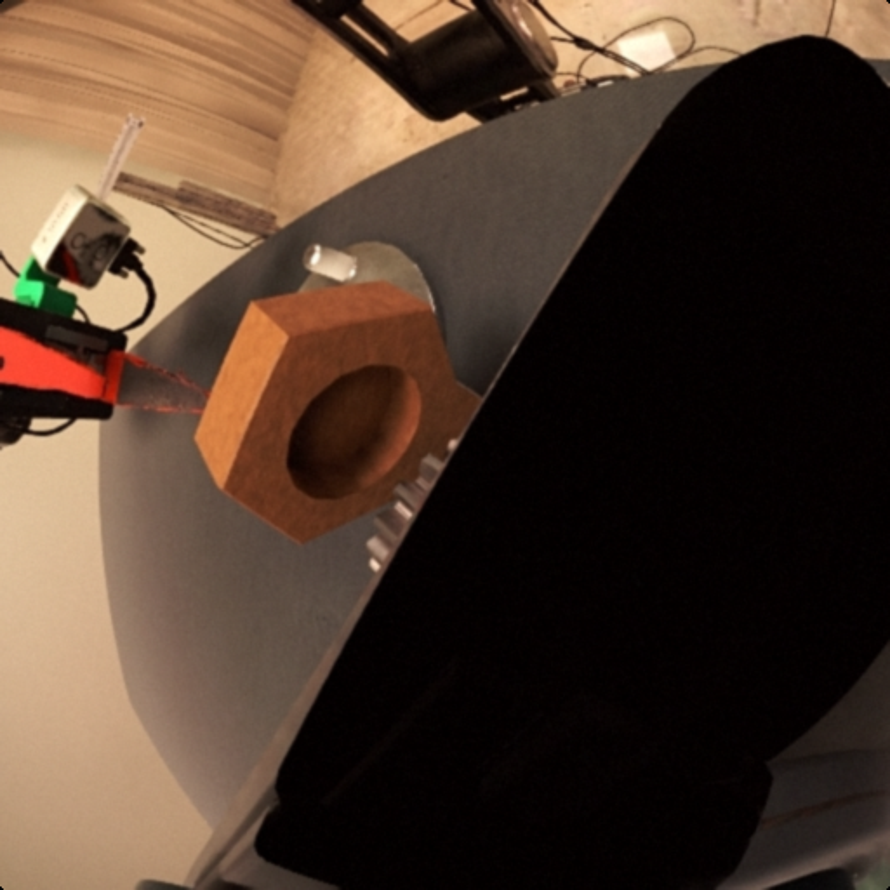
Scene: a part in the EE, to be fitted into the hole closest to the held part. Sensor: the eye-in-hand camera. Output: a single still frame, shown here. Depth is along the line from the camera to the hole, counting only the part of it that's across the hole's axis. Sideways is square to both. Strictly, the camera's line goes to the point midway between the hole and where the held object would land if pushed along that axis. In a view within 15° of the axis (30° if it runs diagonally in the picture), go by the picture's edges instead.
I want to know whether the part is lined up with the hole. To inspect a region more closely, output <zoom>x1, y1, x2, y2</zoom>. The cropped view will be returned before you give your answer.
<zoom>250, 250, 620, 620</zoom>
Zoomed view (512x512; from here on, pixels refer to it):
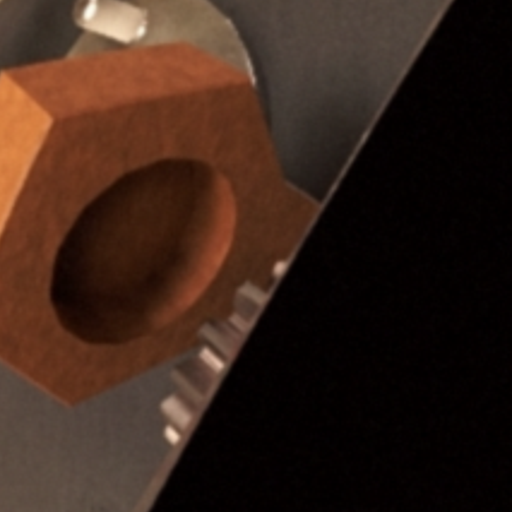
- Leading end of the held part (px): (252, 354)
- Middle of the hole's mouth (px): (150, 258)
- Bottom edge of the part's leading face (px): (173, 441)
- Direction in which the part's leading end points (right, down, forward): [-0.70, -0.54, 0.47]
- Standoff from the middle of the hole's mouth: 27.3 mm
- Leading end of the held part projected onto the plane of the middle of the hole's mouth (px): (165, 269)
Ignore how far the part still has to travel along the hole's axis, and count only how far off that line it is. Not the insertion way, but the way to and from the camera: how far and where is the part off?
6.1 mm too far from the camera
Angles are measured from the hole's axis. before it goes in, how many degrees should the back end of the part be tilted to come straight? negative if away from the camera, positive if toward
+2°
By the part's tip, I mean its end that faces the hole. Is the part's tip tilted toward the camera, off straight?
Yes.
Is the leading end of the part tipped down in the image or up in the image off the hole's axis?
Down
